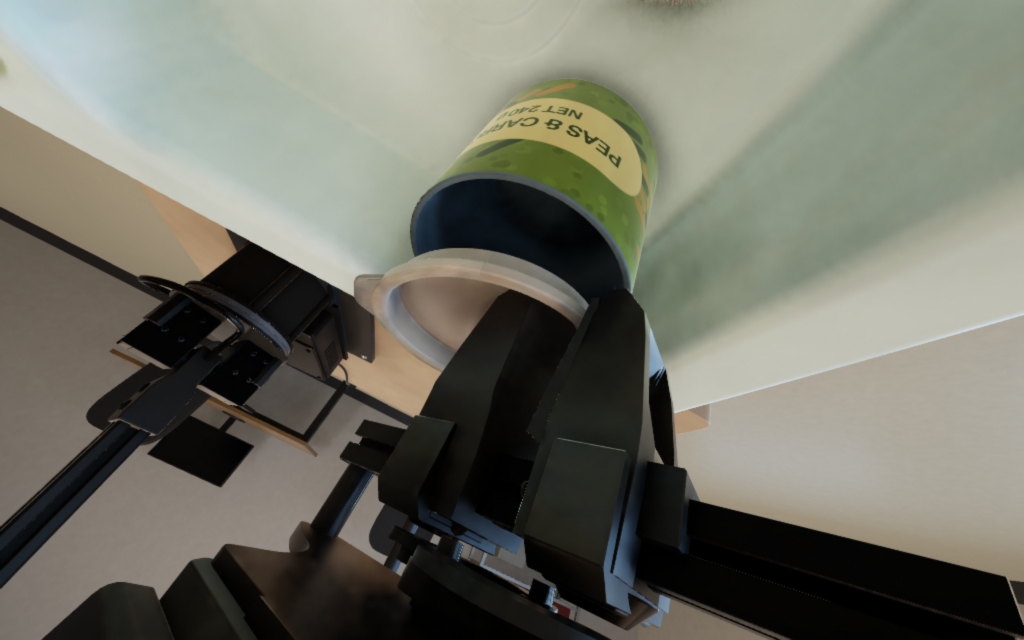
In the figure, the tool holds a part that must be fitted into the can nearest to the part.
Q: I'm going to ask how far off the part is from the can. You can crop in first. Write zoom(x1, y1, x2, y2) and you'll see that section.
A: zoom(270, 110, 650, 490)
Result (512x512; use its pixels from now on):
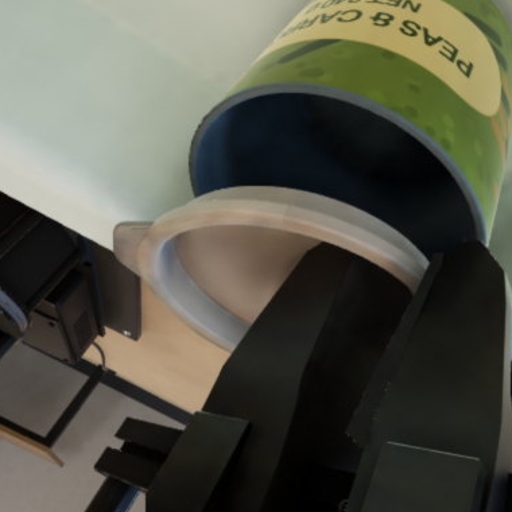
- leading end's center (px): [304, 282]
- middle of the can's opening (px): [326, 231]
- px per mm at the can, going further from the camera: 3.1
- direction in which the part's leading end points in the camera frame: [0.23, -0.82, 0.53]
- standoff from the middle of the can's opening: 7 mm
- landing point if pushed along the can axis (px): [316, 259]

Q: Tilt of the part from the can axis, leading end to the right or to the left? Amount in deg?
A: 8° left

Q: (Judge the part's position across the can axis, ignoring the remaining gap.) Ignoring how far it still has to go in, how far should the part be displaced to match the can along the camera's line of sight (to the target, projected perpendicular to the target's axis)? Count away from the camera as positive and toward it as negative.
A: -10 mm

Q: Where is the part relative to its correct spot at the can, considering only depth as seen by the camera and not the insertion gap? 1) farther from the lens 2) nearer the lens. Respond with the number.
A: 1

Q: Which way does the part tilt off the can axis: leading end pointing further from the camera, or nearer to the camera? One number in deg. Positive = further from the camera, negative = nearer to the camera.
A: -1

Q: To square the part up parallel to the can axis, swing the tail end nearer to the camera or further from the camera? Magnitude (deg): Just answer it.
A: 1° nearer
